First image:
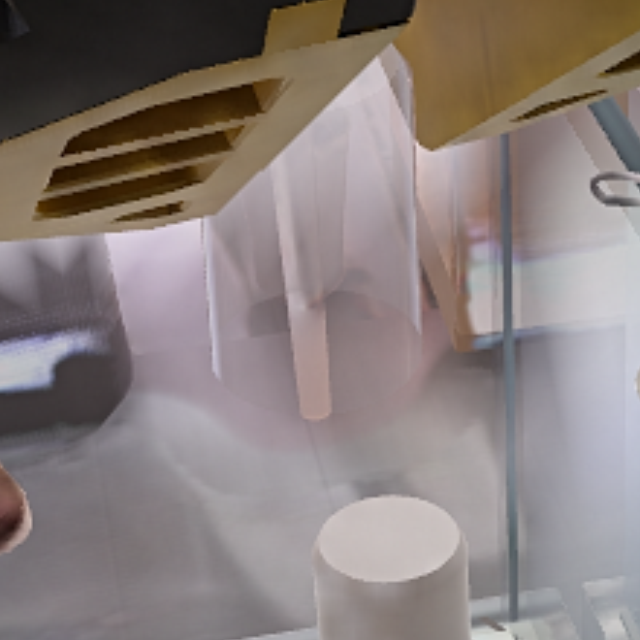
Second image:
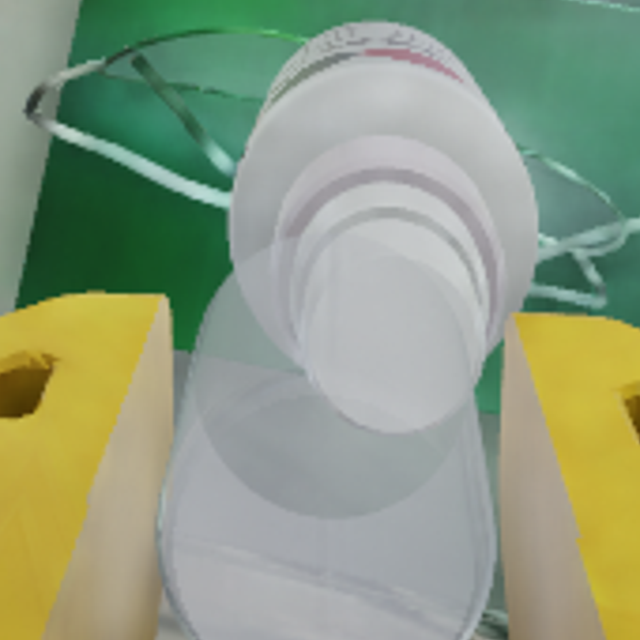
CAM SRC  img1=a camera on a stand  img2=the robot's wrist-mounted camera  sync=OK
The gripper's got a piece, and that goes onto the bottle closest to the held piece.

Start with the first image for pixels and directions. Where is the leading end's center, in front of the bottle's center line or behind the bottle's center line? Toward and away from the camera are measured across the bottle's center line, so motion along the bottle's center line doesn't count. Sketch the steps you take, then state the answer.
The first image: leading end at [316, 350], bottle at [388, 538]
The second image: leading end at [330, 374], bottle at [393, 343]
Let g be the gap along the axis, d the offset away from the first image's camera, and s the offset to the right in the first image
s ≈ -4.6 mm
In the first image it looks 14.8 mm out along the axis: 0.79 g + 0.61 d + 0.01 s = 14.8
In the second image it looks 1.4 mm out along the axis: 0.22 g - 0.89 d + 0.4 s = 1.4
Solving: g = 18.1 mm, d = 0.8 mm
So: behind
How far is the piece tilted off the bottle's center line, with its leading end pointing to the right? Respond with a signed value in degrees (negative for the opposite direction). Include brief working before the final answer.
Leading end at [316, 350]
10 mm back along its center line: [310, 242]
If it were straight, that would be at [307, 238]
The difference has a component of 2.9 px to the right
At about 13.37 px/mm, that's 2.9 / 13.37 = 0.2 mm
Its tail end leans asin(0.2 / 10) = 1° that way, so its leading end points to the left
So: -1
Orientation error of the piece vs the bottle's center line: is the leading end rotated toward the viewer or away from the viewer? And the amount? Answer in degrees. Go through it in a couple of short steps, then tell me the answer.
Leading end at [316, 350]
10 mm back along its center line: [310, 242]
If it were straight, that would be at [307, 238]
The difference has a component of 4.2 px toward the viewer
At about 6.68 px/mm, that's 4.2 / 6.68 = 0.6 mm
Its tail end leans asin(0.6 / 10) = 3° that way, so its leading end points away from the viewer
So: 3° away
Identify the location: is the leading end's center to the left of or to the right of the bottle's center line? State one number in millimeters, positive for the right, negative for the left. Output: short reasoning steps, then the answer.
Leading end at [316, 350], bottle at [388, 538]
Gap along the axis ≈ 18.2 mm
Pushed straight on, it lands at [332, 535]
Its miss has a component of 55.8 px to the left
Scale that way ≈ 12.23 px/mm
Offset = 55.8 / 12.23 = 4.6 mm
So: -4.6
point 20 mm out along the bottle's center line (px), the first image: [374, 331]
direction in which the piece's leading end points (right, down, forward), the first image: [0.06, 0.79, 0.61]
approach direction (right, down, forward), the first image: [0.08, 0.82, 0.56]
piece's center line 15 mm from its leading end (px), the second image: [327, 469]
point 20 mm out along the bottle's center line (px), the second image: [400, 425]
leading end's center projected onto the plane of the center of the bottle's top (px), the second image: [333, 307]
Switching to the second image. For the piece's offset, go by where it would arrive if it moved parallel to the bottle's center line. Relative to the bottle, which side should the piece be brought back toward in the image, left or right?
Right
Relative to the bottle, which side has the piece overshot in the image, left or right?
Left
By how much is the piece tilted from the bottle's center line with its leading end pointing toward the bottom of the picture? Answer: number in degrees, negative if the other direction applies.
-4
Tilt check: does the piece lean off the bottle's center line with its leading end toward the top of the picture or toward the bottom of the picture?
up
